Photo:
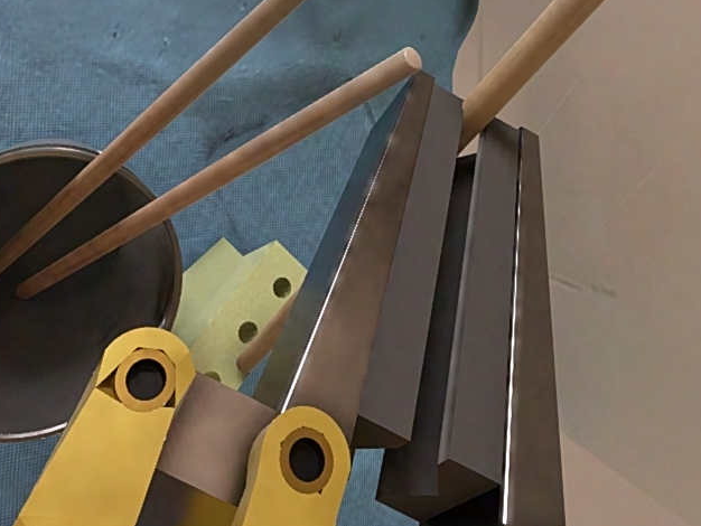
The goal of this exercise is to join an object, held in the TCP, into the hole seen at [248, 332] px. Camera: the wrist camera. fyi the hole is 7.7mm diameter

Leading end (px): [245, 363]
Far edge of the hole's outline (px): [258, 331]
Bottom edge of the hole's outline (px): [249, 344]
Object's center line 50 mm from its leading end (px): [298, 305]
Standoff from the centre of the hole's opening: 0.17 cm
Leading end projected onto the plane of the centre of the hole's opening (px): [243, 363]
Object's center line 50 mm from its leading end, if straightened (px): [305, 355]
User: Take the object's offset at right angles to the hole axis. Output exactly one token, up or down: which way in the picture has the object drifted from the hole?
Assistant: down
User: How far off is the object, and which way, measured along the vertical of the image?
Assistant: 9.6 mm toward the bottom
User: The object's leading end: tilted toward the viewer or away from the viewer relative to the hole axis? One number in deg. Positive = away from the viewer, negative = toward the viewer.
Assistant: -1
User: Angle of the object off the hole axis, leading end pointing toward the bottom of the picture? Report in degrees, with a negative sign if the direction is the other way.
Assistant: 16
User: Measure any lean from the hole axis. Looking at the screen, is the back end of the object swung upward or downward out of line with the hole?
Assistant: upward
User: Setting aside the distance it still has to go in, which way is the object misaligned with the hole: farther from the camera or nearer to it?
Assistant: Nearer
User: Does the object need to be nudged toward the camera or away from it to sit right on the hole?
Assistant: Away from it
